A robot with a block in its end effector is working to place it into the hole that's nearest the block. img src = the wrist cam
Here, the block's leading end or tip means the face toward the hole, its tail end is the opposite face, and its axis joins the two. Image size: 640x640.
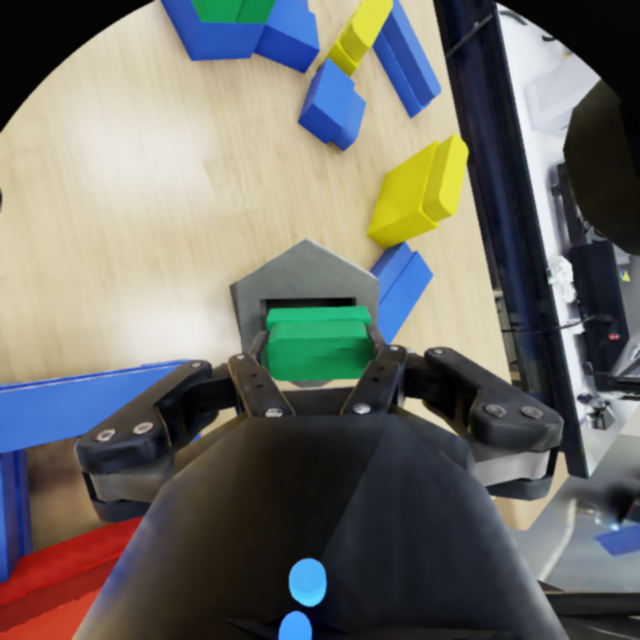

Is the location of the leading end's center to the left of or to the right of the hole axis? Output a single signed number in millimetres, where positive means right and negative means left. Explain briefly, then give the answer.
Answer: Leading end at (318, 328), hole at (308, 321)
Gap along the axis ≈ 6.7 mm
Pushed straight in, it lands at (318, 325)
Its miss has a component of 10.1 px right
Scale that way ≈ 1.44 px/mm
Offset = 10.1 / 1.44 = 7.0 mm
Answer: +7.0
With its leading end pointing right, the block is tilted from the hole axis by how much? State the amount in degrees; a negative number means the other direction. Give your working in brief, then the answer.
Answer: Leading end at (318, 328)
30 mm back along its center line: (319, 351)
If it were straight, that would be at (319, 345)
The difference has a component of 0.5 px right
At about 1.71 px/mm, that's 0.5 / 1.71 = 0.3 mm
Its tail end leans asin(0.3 / 30) = 1° that way, so its leading end points left
Answer: -1
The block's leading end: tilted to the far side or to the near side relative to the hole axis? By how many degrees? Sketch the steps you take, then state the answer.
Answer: If it were straight, the block would be seen about 19° from end-on
It's seen about 26° from end-on
Its tail end leans 26 - 19 = 7° to the far side, so its leading end points to the near side
Answer: 7 degrees to the near side
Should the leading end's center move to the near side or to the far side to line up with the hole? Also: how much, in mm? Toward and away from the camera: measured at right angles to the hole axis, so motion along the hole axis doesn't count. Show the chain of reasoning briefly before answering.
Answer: Leading end at (318, 328), hole at (308, 321)
Gap along the axis ≈ 6.7 mm
Pushed straight in, it lands at (318, 325)
Its miss has a component of 3.5 px to the far side
Scale that way ≈ 1.37 px/mm
Offset = 3.5 / 1.37 = 2.6 mm
Answer: 2.6 mm to the near side
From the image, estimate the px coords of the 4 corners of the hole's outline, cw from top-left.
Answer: (259, 299), (356, 297), (355, 343), (262, 345)
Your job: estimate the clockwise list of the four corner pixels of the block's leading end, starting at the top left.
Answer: (269, 308), (366, 306), (364, 347), (273, 350)
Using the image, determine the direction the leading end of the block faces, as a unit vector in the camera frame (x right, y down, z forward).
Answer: [-0.02, -0.41, 0.91]
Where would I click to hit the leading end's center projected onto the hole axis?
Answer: (308, 324)
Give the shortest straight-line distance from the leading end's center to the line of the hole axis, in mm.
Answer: 7.4
